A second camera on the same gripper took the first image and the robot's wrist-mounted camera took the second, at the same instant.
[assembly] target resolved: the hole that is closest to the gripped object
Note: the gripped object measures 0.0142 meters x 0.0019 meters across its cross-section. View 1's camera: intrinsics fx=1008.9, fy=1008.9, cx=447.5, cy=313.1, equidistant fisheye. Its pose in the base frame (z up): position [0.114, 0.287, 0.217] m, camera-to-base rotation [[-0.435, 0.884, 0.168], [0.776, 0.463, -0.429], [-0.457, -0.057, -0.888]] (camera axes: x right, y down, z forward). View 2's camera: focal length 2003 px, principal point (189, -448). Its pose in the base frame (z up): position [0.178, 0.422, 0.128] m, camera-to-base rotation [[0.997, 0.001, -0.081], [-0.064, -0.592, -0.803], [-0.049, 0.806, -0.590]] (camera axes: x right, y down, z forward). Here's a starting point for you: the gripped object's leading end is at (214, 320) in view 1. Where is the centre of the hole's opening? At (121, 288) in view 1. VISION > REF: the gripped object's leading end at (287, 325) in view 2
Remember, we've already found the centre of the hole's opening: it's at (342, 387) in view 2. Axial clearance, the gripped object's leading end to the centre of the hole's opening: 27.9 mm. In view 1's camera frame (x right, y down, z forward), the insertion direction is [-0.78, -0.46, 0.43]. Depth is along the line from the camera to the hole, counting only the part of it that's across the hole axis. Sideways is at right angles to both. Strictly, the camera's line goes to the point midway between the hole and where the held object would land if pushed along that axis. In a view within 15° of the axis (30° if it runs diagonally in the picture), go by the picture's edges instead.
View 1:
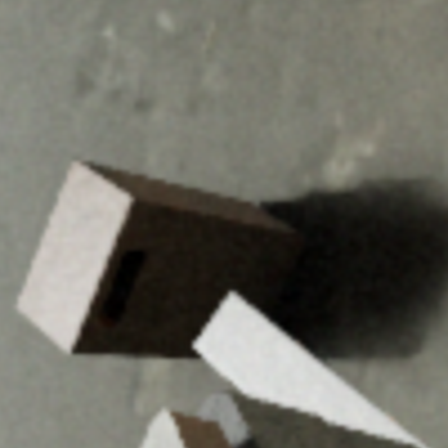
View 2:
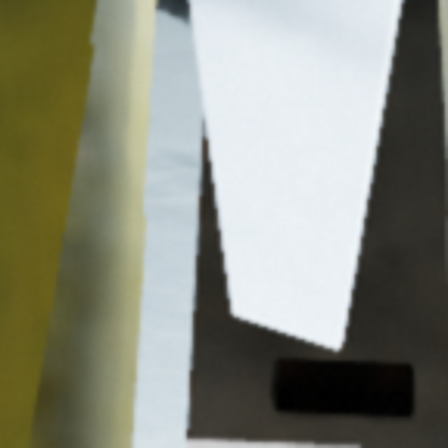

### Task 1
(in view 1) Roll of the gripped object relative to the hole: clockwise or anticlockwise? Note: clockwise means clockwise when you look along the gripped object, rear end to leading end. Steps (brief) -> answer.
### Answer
Across its leading end, its midline runs from (195, 348) to (234, 292)
Matched to the hole, that would run from (201, 349) to (229, 290)
So it's rolled about 15° clockwise
So: Clockwise

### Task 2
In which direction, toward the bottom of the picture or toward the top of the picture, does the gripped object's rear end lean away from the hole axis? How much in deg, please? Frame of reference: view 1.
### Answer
4° down

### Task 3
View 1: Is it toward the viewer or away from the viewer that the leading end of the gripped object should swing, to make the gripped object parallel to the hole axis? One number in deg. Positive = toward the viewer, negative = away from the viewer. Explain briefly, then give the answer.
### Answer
If it were straight, the gripped object would be seen about 54° from end-on
It's seen about 48° from end-on
Its rear end leans 54 - 48 = 6° toward the viewer, so its leading end points away from the viewer
So: 6
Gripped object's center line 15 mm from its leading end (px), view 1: (257, 357)
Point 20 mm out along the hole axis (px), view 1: (177, 331)
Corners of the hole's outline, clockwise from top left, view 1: (126, 248), (148, 251), (116, 327), (95, 325)
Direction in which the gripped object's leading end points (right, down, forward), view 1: [-0.70, -0.48, 0.53]
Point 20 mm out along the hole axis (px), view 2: (342, 347)
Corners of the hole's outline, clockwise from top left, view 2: (272, 357), (414, 363), (414, 417), (271, 411)
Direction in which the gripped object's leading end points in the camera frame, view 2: [0.04, 0.49, 0.87]
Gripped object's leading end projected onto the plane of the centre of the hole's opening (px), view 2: (292, 383)
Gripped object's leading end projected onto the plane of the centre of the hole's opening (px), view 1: (133, 261)

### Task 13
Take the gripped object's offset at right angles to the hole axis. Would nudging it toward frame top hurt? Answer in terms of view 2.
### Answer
Yes

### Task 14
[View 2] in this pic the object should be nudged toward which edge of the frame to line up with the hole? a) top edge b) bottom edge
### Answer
b
